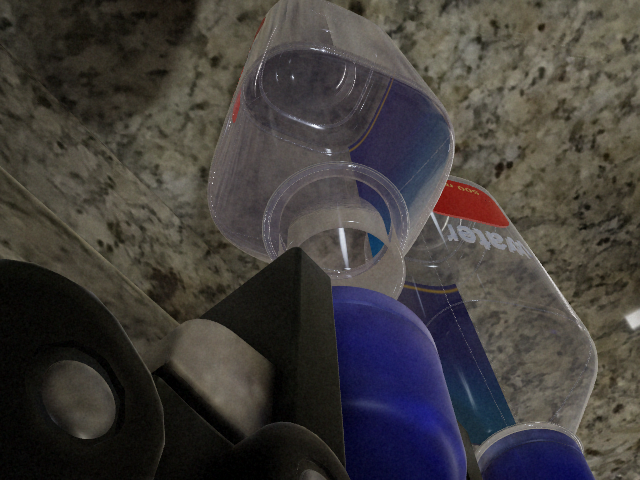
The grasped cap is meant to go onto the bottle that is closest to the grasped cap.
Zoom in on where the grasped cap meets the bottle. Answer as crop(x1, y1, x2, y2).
crop(110, 80, 500, 470)
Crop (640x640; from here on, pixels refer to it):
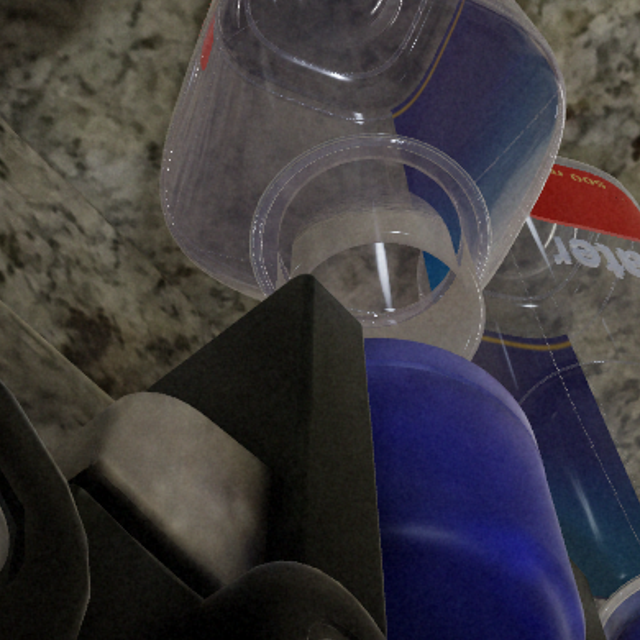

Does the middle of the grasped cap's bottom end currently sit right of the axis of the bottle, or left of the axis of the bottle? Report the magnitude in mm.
2.2 mm left

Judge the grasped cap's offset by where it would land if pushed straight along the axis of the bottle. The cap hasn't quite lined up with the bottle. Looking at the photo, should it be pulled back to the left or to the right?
It should be pulled back to the right.

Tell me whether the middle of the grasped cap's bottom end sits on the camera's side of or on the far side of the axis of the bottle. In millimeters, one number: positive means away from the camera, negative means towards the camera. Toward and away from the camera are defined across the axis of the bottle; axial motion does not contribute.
-0.5

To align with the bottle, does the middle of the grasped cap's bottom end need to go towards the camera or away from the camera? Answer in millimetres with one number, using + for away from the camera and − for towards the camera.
+0.5

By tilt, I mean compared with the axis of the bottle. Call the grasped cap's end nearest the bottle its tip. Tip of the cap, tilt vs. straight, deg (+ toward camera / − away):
-4°

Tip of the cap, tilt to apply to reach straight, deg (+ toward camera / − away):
4°

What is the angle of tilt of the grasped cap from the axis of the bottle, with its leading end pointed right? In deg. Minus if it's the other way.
+1

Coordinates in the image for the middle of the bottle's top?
(380,322)

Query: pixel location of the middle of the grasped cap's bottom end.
(375,477)

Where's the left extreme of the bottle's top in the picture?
(274,333)

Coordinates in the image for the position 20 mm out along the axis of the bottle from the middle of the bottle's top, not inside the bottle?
(393,429)

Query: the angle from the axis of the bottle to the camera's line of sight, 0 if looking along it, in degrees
33

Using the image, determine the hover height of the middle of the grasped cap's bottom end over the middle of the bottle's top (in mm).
27.3

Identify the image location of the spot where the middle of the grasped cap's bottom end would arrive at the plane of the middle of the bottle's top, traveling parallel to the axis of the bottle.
(361,321)
